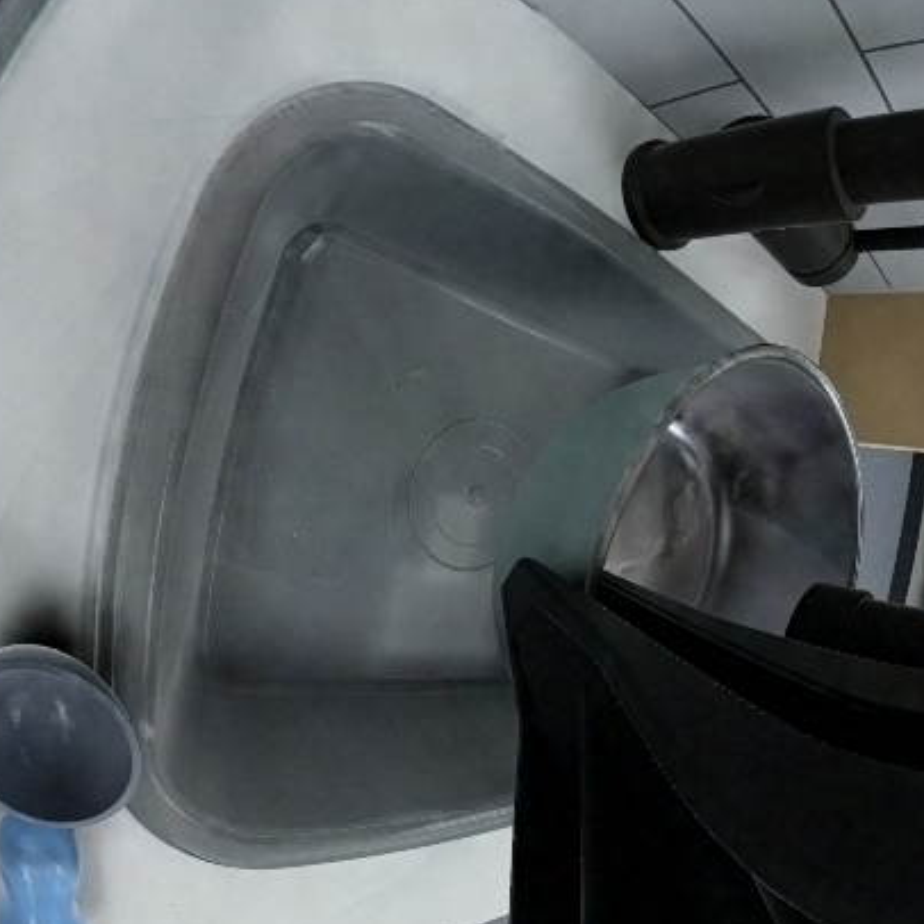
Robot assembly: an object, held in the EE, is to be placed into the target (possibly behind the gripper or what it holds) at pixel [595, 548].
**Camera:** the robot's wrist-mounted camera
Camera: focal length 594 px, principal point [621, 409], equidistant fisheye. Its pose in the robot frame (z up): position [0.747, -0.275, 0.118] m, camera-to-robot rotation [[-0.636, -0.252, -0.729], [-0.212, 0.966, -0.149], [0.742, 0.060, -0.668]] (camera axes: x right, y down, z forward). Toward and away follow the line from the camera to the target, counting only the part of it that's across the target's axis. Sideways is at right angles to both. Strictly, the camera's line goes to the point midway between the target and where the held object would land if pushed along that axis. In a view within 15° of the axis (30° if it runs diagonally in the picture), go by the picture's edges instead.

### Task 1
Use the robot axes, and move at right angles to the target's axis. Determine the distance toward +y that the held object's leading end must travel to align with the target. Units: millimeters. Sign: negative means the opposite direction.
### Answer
-1.8
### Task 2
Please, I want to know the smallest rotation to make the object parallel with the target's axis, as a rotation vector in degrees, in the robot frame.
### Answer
[-1, -3, 0]
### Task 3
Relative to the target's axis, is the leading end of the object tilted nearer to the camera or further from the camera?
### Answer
further
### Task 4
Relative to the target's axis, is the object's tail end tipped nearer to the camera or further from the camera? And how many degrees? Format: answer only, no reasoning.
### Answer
4° nearer
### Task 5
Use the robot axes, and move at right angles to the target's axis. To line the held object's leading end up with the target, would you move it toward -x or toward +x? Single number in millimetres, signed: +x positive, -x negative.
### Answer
6.7
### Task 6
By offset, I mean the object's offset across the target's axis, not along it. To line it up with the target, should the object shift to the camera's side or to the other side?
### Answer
the camera's side
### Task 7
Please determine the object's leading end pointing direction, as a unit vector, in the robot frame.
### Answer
[-0.06, 0.01, -1.00]
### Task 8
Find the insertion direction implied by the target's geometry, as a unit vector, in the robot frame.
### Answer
[0.00, 0.00, -1.00]
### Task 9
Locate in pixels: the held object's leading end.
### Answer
[624, 560]
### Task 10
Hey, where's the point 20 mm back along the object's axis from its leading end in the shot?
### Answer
[677, 576]
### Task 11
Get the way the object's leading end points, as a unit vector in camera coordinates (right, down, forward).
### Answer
[-0.70, -0.04, 0.71]
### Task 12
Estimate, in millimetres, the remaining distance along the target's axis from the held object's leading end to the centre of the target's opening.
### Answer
5.5 mm
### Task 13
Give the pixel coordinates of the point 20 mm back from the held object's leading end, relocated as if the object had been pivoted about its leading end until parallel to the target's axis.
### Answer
[680, 577]
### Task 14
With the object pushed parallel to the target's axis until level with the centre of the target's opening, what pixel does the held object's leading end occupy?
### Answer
[610, 556]
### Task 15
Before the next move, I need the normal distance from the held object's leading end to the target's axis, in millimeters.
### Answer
6.9
